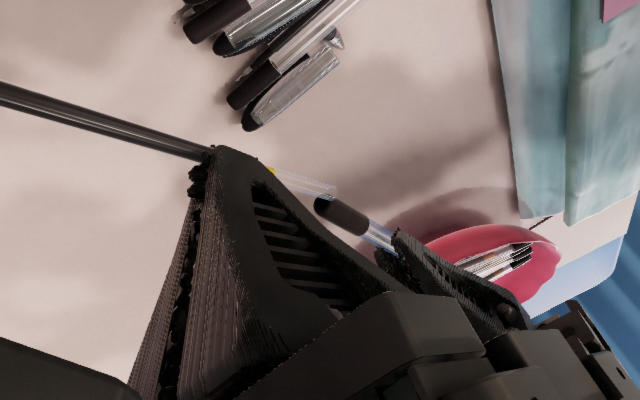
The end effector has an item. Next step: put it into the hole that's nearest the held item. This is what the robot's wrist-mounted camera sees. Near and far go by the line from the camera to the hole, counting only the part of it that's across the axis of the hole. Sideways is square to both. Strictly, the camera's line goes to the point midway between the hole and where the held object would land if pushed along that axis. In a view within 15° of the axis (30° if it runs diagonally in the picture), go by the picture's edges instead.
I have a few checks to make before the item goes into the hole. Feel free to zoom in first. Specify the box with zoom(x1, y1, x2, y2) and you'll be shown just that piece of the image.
zoom(260, 120, 380, 240)
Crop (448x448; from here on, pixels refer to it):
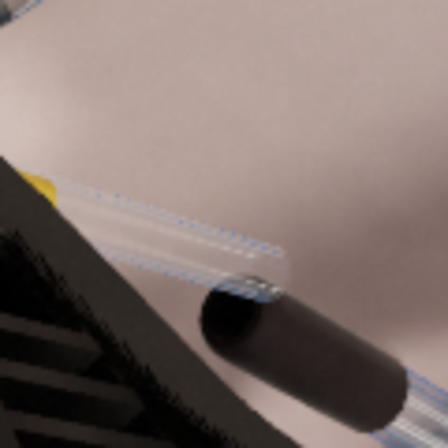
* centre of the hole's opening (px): [231, 312]
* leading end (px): [269, 274]
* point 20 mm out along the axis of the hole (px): [102, 236]
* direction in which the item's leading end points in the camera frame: [0.66, 0.18, 0.73]
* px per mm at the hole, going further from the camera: 7.0
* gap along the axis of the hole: 2 mm
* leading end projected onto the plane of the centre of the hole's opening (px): [284, 283]
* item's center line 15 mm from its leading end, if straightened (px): [175, 214]
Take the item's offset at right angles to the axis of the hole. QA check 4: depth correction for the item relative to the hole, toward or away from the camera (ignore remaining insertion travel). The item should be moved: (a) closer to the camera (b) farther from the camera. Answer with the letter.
b
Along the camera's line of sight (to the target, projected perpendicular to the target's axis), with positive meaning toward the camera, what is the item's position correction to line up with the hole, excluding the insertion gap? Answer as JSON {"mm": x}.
{"mm": -4}
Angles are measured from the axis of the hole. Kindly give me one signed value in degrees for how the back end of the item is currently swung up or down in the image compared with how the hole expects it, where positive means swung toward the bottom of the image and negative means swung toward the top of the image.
+10°
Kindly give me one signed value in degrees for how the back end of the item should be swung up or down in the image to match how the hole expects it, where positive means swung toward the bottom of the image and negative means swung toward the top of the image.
-10°
